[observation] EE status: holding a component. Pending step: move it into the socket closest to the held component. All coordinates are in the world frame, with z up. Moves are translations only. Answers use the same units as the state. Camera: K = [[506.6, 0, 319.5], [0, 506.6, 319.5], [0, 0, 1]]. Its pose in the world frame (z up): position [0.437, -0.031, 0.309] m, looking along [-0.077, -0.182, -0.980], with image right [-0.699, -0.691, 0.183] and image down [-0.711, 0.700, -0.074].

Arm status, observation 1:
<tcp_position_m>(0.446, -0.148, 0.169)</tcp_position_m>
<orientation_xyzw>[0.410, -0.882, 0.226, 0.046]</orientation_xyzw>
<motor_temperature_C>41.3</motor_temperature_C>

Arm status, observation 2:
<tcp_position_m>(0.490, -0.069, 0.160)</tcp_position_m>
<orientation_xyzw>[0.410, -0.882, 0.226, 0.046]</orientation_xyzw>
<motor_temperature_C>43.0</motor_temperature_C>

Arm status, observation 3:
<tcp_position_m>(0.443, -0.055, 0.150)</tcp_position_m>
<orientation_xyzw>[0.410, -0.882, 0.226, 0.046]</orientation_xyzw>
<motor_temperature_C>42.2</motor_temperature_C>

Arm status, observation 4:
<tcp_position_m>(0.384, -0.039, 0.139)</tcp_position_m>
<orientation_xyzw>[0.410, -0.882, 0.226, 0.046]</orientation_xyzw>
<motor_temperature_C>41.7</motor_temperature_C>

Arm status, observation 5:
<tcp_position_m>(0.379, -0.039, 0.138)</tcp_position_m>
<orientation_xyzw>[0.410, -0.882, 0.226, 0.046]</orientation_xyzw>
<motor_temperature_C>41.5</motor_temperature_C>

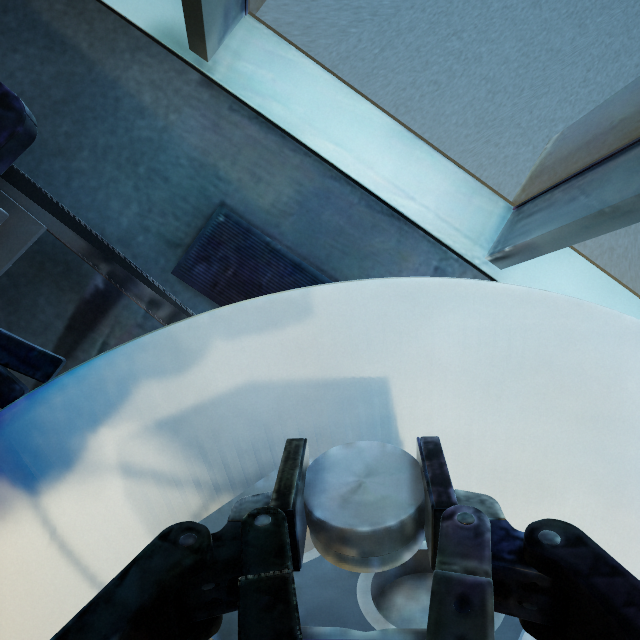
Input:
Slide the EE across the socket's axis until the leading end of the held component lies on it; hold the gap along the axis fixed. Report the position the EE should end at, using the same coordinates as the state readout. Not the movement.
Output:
(0.367, -0.055, 0.138)
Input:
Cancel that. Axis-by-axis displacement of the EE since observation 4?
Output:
(-0.005, 0.000, -0.001)
